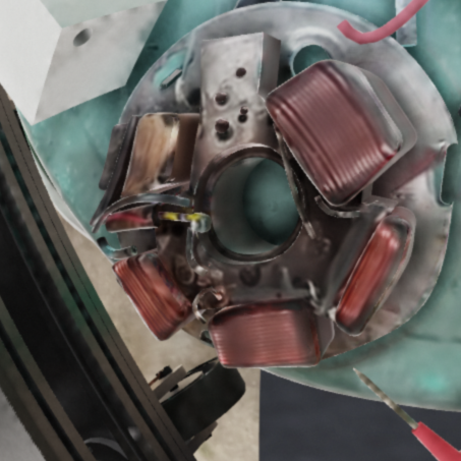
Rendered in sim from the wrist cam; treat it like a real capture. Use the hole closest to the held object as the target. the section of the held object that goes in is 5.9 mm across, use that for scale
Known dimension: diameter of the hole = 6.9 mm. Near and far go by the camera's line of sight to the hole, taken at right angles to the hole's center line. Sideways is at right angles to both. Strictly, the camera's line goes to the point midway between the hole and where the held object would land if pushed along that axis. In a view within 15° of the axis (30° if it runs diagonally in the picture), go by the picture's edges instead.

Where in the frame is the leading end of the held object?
(352, 367)

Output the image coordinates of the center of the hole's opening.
(82, 37)

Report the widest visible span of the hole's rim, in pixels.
24 px

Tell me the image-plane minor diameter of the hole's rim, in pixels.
12 px

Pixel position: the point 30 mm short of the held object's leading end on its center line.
(432, 441)

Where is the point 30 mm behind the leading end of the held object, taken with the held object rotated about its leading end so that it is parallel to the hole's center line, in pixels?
(425, 447)

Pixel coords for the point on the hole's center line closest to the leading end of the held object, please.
(356, 358)

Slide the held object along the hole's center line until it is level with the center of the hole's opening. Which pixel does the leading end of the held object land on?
(68, 33)

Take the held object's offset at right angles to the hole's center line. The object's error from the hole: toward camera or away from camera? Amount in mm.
Toward camera, 6.9 mm.

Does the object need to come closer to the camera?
No.

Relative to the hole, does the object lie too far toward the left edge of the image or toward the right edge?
It lies too far toward the left edge.

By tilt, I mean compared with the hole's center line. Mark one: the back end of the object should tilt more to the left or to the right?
left
